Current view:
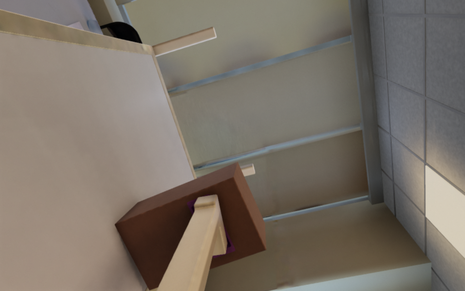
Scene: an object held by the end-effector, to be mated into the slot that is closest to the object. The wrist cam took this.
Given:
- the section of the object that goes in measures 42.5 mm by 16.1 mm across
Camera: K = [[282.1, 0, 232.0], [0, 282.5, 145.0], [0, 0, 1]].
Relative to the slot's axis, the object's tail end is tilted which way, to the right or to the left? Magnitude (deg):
right, 1 degree
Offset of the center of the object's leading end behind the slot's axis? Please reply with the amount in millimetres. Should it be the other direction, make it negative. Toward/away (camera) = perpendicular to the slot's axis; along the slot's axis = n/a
-7
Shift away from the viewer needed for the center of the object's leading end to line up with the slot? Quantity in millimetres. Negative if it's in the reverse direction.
+7
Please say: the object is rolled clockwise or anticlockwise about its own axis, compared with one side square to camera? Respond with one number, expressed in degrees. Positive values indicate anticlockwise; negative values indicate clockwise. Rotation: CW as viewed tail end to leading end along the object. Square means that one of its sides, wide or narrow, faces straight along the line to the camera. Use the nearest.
+27
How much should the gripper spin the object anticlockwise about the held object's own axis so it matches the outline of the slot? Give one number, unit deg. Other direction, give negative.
+13
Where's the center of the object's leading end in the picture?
(212, 220)
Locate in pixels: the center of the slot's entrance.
(211, 226)
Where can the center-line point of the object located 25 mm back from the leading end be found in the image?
(208, 236)
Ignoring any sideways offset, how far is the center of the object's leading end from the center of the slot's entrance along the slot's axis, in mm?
2 mm
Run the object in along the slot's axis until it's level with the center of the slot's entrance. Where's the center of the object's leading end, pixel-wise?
(213, 219)
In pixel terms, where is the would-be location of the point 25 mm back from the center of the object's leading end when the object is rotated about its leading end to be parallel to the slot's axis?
(207, 236)
